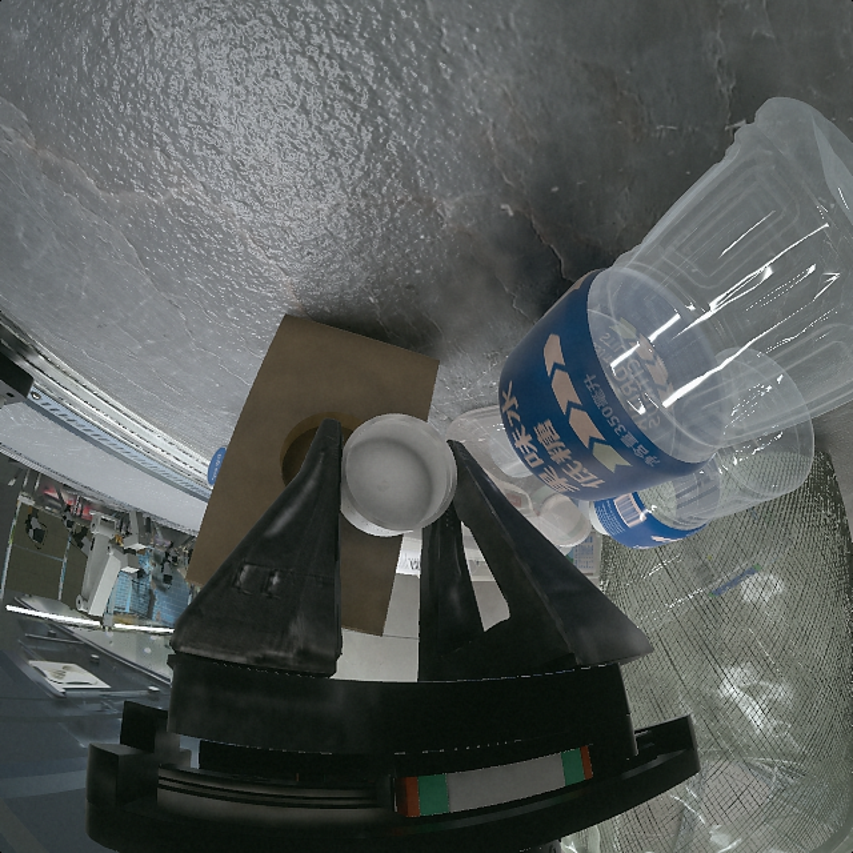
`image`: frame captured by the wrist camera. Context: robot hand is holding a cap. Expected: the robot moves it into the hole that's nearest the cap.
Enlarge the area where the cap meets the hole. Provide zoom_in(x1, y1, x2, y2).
zoom_in(250, 320, 580, 650)
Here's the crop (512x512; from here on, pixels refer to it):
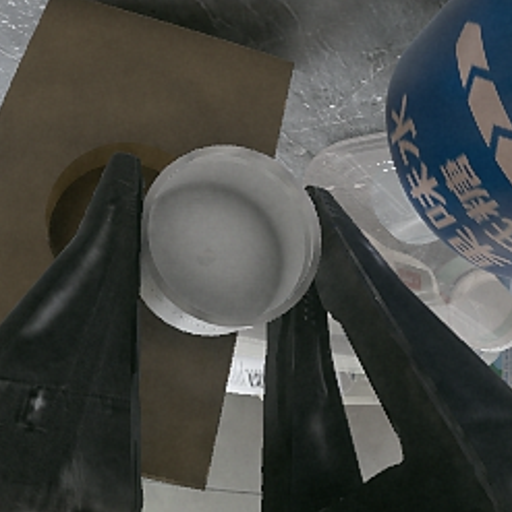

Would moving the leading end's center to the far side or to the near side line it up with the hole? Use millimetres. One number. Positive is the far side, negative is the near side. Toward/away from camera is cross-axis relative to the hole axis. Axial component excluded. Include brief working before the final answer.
Leading end at (206, 258), hole at (129, 219)
Gap along the axis ≈ 14.4 mm
Pushed straight in, it lands at (194, 274)
Its miss has a component of 25.3 px to the near side
Scale that way ≈ 4.52 px/mm
Offset = 25.3 / 4.52 = 5.6 mm
Answer: 5.6

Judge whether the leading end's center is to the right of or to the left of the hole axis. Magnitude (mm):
Right, 17.2 mm

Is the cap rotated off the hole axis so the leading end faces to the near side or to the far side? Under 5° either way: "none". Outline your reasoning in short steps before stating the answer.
Leading end at (206, 258)
20 mm back along its center line: (233, 233)
If it were straight, that would be at (228, 227)
The difference has a component of 3.9 px to the near side
At about 5.82 px/mm, that's 3.9 / 5.82 = 0.7 mm
Its tail end leans asin(0.7 / 20) = 2° that way, so its leading end points to the far side
Answer: none

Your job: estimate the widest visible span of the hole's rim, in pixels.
168 px

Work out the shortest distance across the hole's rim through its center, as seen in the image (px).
159 px

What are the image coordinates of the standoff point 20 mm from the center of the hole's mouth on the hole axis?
(136, 186)

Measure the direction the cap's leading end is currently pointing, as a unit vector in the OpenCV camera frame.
[-0.31, 0.33, 0.89]
